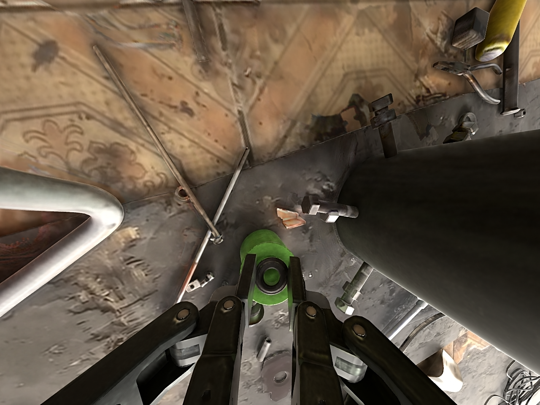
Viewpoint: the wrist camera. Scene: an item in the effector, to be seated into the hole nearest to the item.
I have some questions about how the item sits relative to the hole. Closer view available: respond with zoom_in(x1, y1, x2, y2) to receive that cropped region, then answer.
zoom_in(220, 220, 320, 320)
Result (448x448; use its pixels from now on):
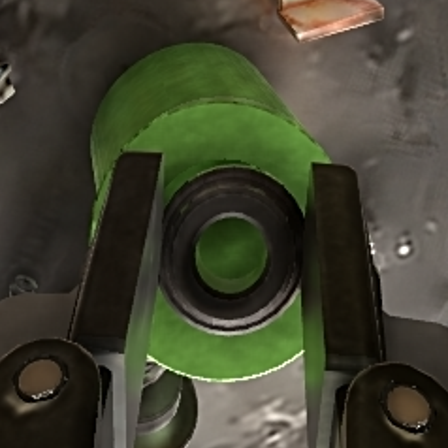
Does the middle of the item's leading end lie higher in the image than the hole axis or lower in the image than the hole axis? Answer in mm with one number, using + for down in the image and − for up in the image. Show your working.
Leading end at (231, 242), hole at (221, 237)
Gap along the axis ≈ 3.6 mm
Pushed straight in, it lands at (231, 237)
Its miss has a component of 0.0 px down in the image
Scale that way ≈ 6.16 px/mm
Offset = 0.0 / 6.16 = 0.0 mm
Answer: 0.0
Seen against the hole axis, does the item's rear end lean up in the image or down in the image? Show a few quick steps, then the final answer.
Leading end at (231, 242)
10 mm back along its center line: (231, 254)
If it were straight, that would be at (230, 258)
The difference has a component of 3.8 px up in the image
At about 6.9 px/mm, that's 3.8 / 6.9 = 0.6 mm
Its rear end leans asin(0.6 / 10) = 3° that way, so its leading end points down in the image
Answer: Up
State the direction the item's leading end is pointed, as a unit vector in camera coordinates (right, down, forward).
[0.02, 0.23, 0.97]
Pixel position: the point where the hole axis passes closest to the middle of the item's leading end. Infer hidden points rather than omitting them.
(221, 242)
